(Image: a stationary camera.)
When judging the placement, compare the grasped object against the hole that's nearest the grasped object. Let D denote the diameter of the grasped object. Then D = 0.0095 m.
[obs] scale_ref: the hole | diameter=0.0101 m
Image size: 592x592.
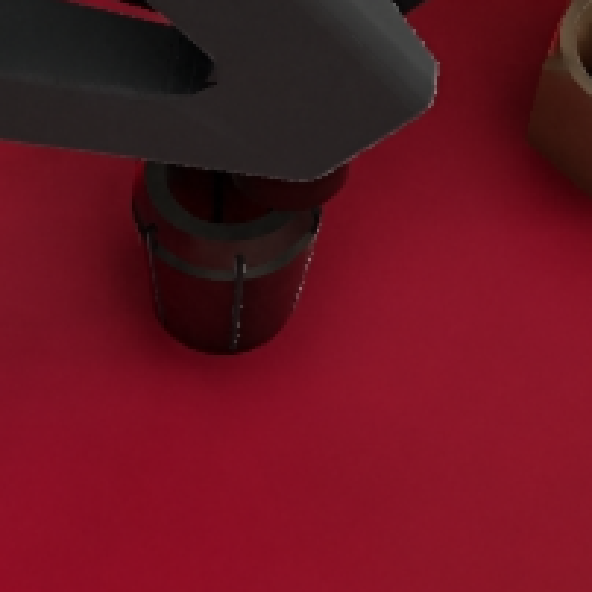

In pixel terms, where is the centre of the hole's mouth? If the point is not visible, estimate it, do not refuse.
[228, 171]
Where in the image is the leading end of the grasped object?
[289, 163]
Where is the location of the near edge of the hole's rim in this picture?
[224, 224]
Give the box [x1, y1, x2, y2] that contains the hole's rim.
[165, 120, 291, 223]
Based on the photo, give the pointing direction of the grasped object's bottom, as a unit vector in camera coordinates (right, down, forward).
[0.06, 0.41, 0.91]
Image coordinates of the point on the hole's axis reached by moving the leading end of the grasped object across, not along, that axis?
[229, 149]
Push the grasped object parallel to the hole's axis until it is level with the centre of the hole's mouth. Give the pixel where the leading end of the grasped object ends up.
[287, 186]
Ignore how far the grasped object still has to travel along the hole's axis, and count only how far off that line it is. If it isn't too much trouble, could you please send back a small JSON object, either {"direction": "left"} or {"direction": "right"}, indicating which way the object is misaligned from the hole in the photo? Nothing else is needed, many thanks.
{"direction": "right"}
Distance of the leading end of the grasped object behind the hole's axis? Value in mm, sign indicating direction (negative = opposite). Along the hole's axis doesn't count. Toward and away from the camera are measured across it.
-1.1
